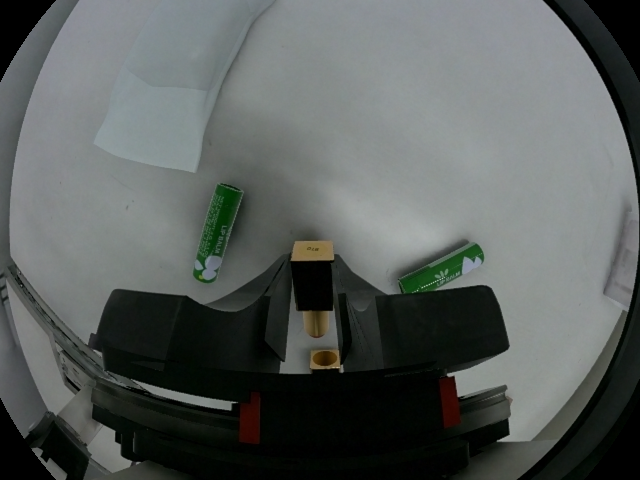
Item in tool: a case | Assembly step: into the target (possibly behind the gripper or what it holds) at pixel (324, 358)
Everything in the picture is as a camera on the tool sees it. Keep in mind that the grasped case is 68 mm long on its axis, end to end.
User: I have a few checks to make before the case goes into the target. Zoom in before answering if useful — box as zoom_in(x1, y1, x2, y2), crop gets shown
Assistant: zoom_in(220, 240, 390, 410)
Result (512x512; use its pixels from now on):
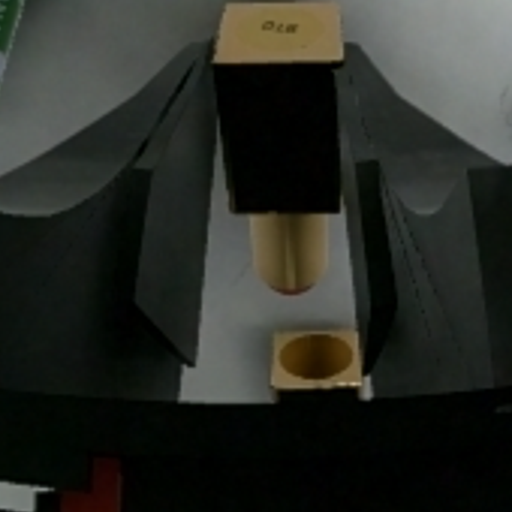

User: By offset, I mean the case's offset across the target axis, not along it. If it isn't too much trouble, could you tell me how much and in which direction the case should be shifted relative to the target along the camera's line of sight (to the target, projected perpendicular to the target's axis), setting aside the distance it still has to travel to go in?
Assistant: 2.7 mm away from the camera

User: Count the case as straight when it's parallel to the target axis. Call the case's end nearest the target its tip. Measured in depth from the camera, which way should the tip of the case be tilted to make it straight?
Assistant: Toward the camera

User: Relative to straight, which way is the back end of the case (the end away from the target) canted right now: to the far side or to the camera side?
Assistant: Camera side

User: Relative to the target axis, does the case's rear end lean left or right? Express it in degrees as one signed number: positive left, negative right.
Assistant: -1

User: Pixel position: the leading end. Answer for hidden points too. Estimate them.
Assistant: x=291, y=277

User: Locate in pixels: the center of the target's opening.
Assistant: x=316, y=356

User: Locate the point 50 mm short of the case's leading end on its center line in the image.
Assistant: x=283, y=108

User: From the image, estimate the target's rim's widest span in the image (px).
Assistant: 75 px

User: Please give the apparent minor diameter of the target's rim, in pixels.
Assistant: 46 px

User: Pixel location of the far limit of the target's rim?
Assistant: x=314, y=334

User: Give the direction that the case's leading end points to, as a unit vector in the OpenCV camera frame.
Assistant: [0.03, 0.89, 0.45]

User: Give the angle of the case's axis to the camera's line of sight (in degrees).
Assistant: 42 degrees

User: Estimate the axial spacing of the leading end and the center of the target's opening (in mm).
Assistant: 27.3 mm

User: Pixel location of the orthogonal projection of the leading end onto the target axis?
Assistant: x=311, y=270

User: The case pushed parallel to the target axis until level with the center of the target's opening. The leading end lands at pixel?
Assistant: x=297, y=363
